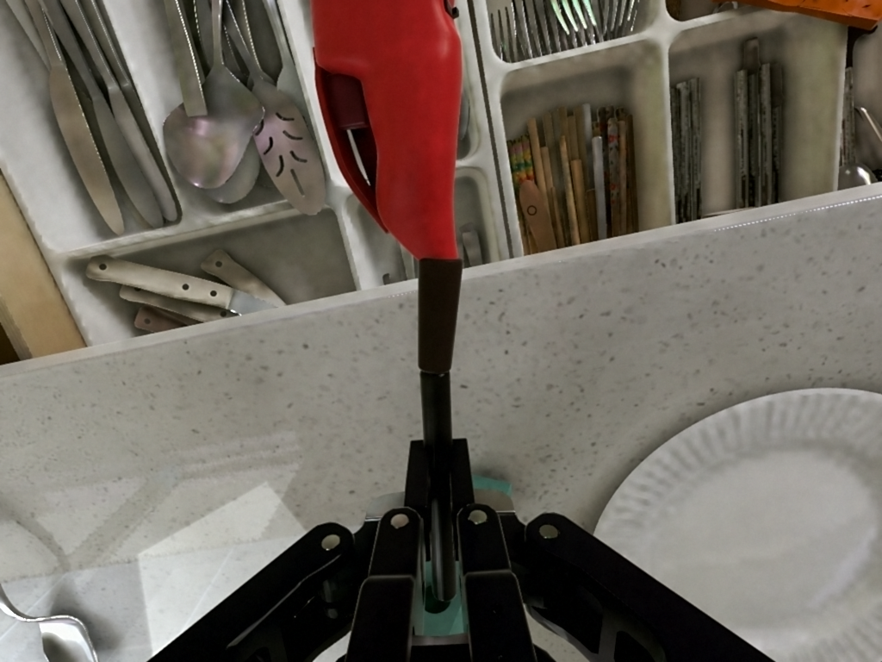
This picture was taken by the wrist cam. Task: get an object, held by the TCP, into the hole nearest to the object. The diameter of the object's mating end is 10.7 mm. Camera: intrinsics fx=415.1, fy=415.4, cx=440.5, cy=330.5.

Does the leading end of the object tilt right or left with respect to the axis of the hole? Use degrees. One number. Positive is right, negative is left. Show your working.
Leading end at [445, 592]
50 mm back along its center line: [440, 493]
If it were straight, that would be at [441, 493]
The difference has a component of 1.0 px left
At about 2.61 px/mm, that's 1.0 / 2.61 = 0.4 mm
Its rear end leans asin(0.4 / 50) = 0° that way
So: 0
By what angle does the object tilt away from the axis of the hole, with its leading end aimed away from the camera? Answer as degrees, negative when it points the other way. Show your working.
Leading end at [445, 592]
50 mm back along its center line: [440, 493]
If it were straight, that would be at [441, 493]
The difference has a component of 0.4 px towards the camera
At about 1.76 px/mm, that's 0.4 / 1.76 = 0.2 mm
Its rear end leans asin(0.2 / 50) = 0° that way
So: 0
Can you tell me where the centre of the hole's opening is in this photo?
[435, 598]
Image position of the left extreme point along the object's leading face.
[432, 593]
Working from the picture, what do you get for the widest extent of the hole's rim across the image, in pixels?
32 px
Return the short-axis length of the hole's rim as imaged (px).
29 px
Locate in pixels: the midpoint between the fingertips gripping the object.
[439, 461]
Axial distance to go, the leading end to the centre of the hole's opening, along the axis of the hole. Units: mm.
2.7 mm
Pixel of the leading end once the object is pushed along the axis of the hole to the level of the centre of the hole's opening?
[445, 597]
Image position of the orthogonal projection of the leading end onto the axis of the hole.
[435, 593]
